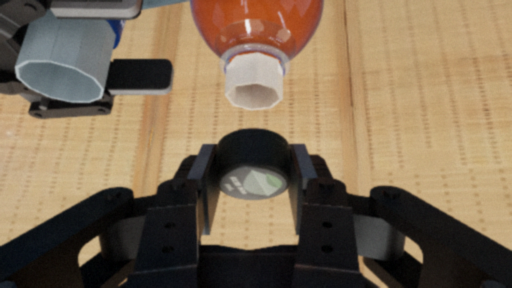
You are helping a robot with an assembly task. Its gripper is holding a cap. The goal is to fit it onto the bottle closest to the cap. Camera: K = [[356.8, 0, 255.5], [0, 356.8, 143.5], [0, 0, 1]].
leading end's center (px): (253, 149)
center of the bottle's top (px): (254, 97)
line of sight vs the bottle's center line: 61 deg
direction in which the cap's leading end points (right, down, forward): [-0.01, -0.83, 0.56]
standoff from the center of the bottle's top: 22.6 mm
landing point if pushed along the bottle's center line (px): (254, 101)
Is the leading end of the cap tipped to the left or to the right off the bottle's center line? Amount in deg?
left, 2 deg
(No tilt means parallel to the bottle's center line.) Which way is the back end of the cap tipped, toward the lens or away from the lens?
Toward the lens
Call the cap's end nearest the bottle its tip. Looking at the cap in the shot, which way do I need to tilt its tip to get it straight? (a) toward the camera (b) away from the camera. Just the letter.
a
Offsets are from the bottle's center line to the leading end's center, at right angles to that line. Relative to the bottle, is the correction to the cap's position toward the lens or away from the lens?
Toward the lens
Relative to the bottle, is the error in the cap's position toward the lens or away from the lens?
Away from the lens
